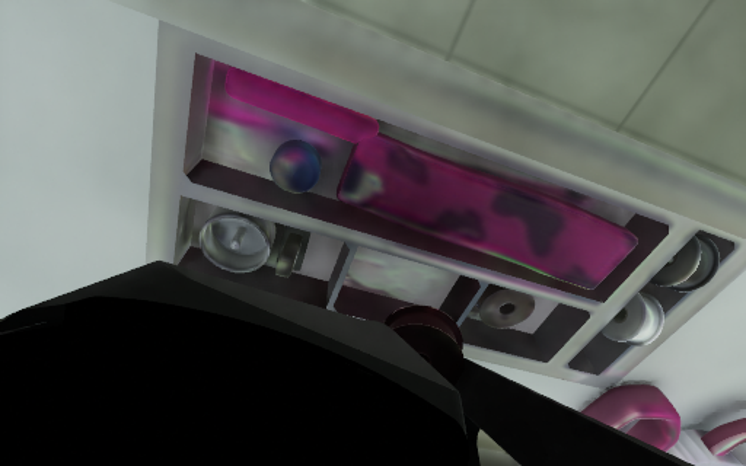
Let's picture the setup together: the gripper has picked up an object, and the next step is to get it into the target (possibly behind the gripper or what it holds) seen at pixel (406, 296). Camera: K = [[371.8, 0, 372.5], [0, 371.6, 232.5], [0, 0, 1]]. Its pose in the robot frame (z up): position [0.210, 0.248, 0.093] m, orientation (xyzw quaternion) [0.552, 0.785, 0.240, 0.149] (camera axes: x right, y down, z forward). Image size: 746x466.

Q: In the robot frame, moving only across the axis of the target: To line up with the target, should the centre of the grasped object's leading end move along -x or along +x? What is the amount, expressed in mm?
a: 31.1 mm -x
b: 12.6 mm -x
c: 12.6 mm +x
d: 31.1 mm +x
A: c
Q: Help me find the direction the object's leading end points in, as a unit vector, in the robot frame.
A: [0.12, 0.26, -0.96]
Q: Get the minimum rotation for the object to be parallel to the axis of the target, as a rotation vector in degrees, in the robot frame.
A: [-15, 7, 0]
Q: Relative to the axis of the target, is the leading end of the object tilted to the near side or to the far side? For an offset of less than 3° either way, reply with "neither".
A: Far side
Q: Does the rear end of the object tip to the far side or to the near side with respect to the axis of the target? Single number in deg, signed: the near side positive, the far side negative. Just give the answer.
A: 14
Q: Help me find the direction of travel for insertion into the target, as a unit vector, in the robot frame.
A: [0.00, 0.00, -1.00]
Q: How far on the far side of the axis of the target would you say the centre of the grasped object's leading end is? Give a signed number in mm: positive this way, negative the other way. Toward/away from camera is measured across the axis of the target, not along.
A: -13.4
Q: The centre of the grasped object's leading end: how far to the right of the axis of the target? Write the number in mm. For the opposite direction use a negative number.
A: 2.0
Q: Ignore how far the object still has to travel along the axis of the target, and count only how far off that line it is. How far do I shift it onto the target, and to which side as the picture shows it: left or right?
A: 2.0 mm to the left
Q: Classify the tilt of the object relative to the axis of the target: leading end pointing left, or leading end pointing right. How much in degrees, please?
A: 9° right
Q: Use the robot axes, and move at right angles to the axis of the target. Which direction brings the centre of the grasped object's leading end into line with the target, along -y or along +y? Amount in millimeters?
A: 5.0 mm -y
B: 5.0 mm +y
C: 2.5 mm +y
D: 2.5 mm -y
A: B
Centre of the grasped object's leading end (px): (420, 340)
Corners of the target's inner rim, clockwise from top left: (358, 245), (484, 281), (445, 338), (330, 311)
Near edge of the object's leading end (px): (416, 304)
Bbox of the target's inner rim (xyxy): [330, 245, 484, 338]
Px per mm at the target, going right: 3.0
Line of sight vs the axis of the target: 43°
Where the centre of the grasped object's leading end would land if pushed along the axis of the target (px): (407, 264)
